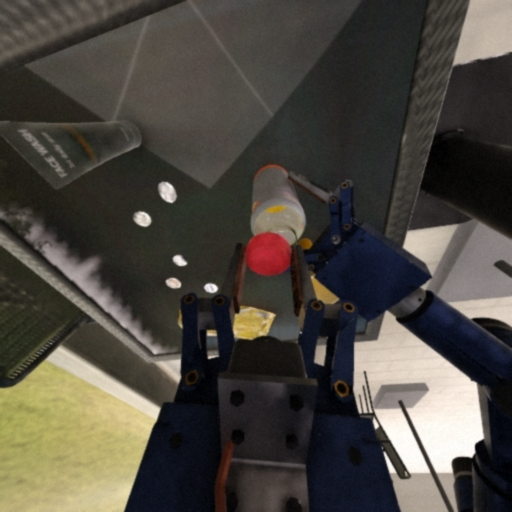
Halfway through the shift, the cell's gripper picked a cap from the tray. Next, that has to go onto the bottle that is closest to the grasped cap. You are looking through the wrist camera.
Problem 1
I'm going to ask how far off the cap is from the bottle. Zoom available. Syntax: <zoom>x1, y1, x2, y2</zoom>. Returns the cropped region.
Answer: <zoom>220, 180, 320, 280</zoom>
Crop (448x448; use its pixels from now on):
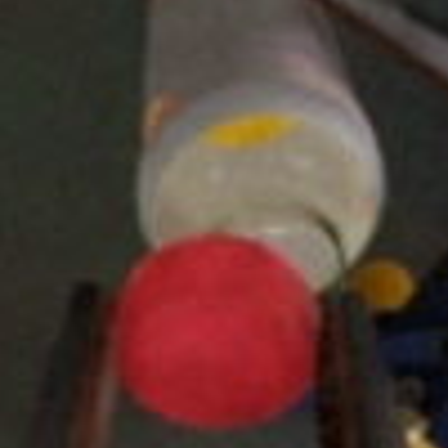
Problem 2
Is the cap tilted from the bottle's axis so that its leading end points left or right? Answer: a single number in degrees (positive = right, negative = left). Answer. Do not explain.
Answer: 4
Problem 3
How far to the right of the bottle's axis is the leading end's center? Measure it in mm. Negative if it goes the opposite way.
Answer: -12
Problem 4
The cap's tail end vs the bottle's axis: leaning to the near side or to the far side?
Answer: Far side
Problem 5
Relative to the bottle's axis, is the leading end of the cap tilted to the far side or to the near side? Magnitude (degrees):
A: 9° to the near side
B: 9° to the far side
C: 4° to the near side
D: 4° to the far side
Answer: A
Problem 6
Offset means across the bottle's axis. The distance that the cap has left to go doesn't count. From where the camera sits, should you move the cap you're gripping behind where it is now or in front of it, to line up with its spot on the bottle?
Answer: Behind
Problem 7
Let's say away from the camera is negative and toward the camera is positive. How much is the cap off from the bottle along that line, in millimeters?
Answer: +5 mm
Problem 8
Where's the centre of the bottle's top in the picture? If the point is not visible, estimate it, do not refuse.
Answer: (273, 288)
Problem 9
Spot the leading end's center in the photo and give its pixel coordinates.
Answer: (217, 302)
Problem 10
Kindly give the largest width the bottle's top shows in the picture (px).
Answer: 144
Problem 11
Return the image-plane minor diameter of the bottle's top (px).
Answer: 114
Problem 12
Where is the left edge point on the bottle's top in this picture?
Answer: (202, 296)
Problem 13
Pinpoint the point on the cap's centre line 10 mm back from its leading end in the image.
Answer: (216, 339)
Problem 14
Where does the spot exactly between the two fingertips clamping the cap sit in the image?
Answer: (216, 332)
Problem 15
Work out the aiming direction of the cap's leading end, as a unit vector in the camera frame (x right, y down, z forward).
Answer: [0.06, -0.73, 0.68]
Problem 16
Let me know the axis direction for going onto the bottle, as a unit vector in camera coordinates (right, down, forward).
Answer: [0.01, -0.62, 0.78]
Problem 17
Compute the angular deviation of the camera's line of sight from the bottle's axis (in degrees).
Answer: 35
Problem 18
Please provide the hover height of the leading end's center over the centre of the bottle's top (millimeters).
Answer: 10
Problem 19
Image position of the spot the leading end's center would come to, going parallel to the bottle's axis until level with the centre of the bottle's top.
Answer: (216, 273)
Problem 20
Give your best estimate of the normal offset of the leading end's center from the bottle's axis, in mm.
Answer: 13
